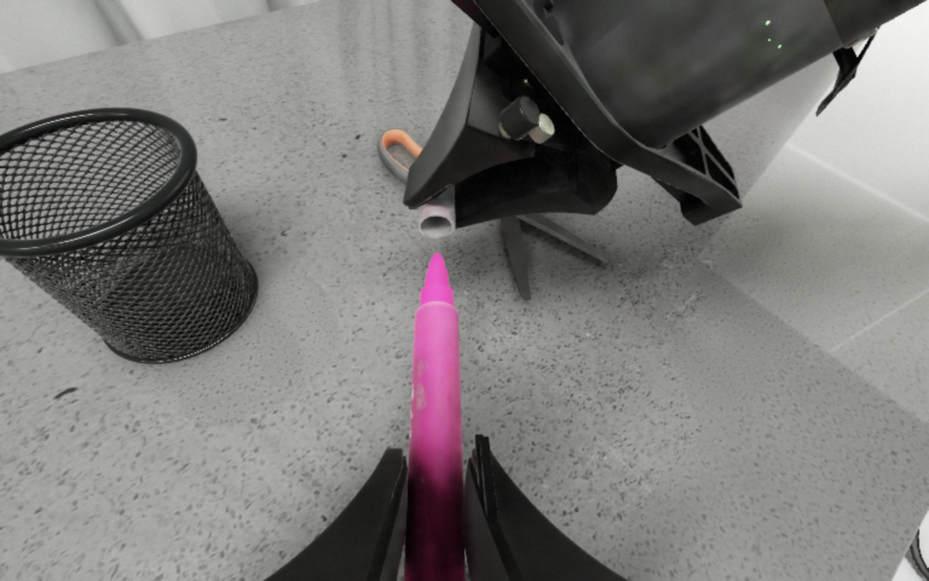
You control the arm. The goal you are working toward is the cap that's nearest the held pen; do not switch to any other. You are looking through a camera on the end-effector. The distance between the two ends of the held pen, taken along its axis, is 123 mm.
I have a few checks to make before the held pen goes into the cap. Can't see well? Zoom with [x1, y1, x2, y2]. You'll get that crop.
[360, 180, 510, 330]
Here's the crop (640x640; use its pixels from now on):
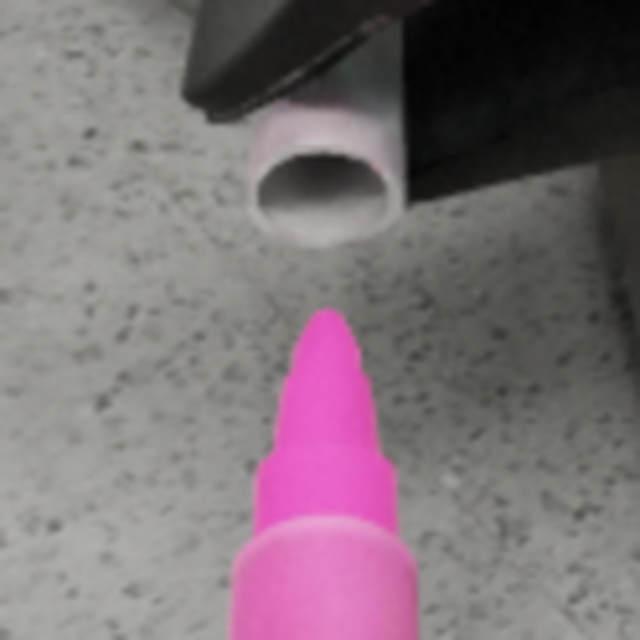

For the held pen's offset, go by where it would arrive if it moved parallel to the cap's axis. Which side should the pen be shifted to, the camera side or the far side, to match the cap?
The far side, 5.2 mm.

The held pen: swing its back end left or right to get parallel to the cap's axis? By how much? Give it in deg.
0°

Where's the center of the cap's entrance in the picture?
[323, 197]

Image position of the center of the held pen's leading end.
[327, 312]

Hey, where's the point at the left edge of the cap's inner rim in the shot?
[256, 196]

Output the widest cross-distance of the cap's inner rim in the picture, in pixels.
131

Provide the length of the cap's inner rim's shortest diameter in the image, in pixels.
89

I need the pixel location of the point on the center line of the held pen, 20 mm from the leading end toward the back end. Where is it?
[326, 509]

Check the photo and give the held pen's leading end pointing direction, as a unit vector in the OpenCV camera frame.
[-0.03, -0.84, 0.54]

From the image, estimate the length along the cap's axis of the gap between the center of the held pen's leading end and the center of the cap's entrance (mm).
17.9

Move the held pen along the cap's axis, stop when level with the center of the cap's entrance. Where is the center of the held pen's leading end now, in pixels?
[328, 159]
